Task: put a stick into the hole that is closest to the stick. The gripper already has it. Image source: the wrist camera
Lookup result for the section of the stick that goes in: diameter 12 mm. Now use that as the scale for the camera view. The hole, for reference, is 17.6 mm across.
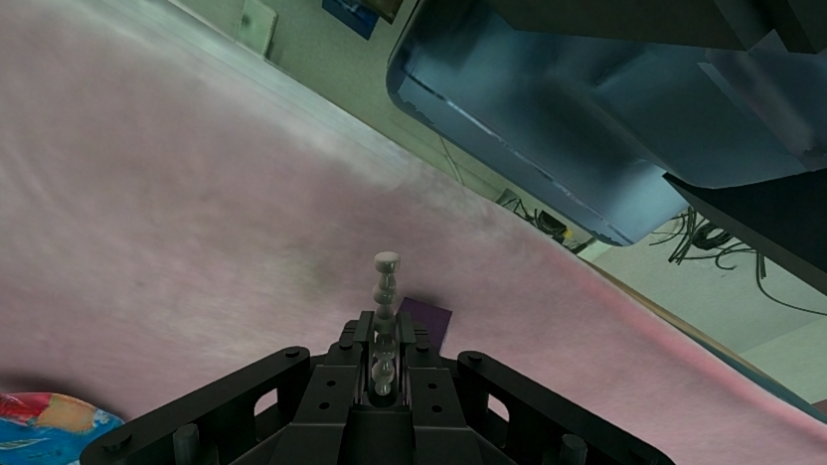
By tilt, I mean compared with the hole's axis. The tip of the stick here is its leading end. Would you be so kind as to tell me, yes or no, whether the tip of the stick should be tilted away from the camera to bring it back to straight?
Yes
